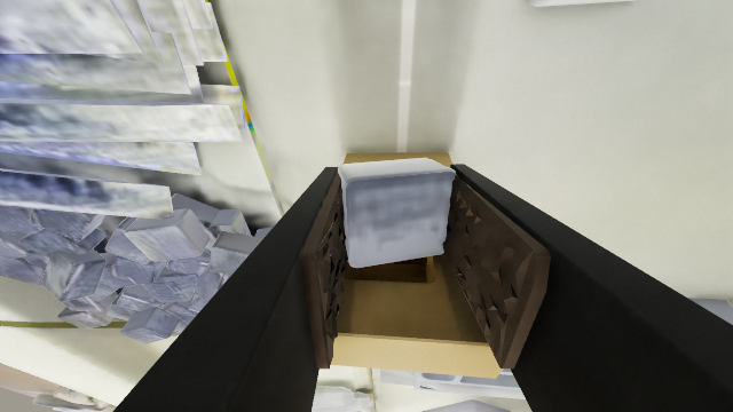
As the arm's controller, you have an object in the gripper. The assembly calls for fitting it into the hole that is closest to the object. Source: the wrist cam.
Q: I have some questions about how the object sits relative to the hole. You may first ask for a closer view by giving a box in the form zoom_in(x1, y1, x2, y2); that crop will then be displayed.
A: zoom_in(270, 90, 530, 350)
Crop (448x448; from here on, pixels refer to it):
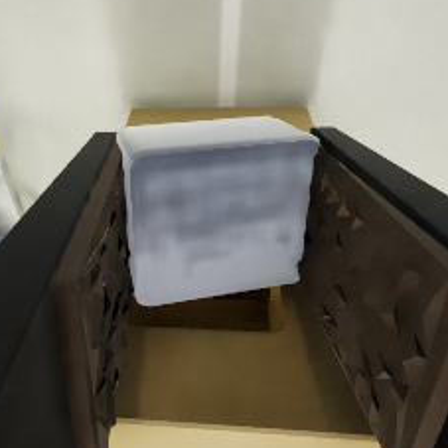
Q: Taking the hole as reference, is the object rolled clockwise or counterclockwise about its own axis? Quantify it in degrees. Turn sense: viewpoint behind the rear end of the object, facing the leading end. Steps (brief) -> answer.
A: Across its leading end, its midline runs from (130, 283) to (284, 260)
Matched to the hole, that would run from (131, 268) to (292, 274)
So it's rolled about 19° counterclockwise
Answer: 19° counterclockwise
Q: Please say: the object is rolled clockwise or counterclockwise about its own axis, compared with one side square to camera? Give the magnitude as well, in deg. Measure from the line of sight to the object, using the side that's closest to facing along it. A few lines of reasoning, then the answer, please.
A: Across its leading end, its midline runs from (130, 283) to (284, 260)
Square to the camera, that would run from (131, 268) to (292, 274)
So it's rolled about 19° counterclockwise
Answer: 19° counterclockwise
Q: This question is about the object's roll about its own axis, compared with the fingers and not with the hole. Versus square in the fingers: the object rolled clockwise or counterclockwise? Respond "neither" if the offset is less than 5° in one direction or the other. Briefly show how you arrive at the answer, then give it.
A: Across its leading end, its midline runs from (130, 283) to (284, 260)
Square in the fingers, that would run from (130, 272) to (291, 270)
So it's rolled about 14° counterclockwise
Answer: counterclockwise
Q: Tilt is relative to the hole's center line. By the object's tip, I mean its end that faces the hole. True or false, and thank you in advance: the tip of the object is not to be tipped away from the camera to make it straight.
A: False
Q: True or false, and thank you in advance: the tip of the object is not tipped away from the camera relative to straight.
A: True
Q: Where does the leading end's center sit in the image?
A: (210, 271)
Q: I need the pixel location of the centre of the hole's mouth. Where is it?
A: (193, 286)
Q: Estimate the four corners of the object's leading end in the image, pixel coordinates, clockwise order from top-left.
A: (124, 259), (265, 239), (306, 284), (138, 312)
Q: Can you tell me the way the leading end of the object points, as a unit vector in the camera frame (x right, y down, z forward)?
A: [0.03, 0.92, 0.40]
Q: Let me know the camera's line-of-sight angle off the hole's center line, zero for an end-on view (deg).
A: 39
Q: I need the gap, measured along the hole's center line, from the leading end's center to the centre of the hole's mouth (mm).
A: 4.6
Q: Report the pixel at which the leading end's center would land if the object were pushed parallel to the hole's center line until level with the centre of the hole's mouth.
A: (209, 286)
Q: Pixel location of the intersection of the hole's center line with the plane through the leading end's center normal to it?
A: (192, 270)
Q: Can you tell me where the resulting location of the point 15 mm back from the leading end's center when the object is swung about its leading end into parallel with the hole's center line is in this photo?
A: (211, 212)
